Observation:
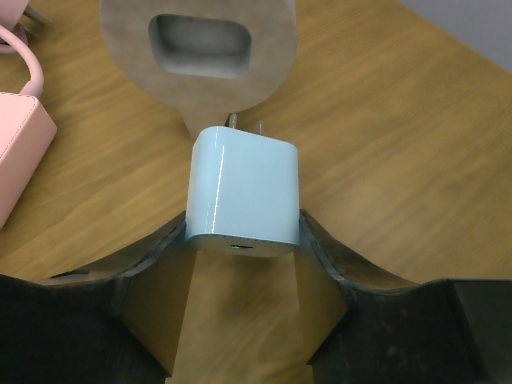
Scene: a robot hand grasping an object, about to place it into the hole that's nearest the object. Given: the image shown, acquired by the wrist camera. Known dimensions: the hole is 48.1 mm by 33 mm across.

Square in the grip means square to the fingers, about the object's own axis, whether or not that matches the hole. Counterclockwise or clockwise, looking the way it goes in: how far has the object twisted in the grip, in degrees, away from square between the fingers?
clockwise, 24 degrees
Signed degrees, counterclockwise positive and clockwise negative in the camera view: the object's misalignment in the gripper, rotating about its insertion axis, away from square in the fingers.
-24°
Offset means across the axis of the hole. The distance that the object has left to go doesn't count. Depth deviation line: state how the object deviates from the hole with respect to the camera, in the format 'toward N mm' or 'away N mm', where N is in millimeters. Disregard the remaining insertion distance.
away 3.6 mm
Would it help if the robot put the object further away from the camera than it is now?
No
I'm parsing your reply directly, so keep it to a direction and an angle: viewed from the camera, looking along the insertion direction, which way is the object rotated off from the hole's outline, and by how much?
clockwise 18°
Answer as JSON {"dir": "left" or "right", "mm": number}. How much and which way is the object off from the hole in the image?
{"dir": "right", "mm": 24.1}
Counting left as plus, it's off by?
-24.1 mm
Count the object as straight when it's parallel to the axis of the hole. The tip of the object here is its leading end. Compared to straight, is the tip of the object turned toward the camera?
Yes
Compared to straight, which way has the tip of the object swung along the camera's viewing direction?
Toward the camera
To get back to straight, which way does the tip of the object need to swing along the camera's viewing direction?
Away from the camera
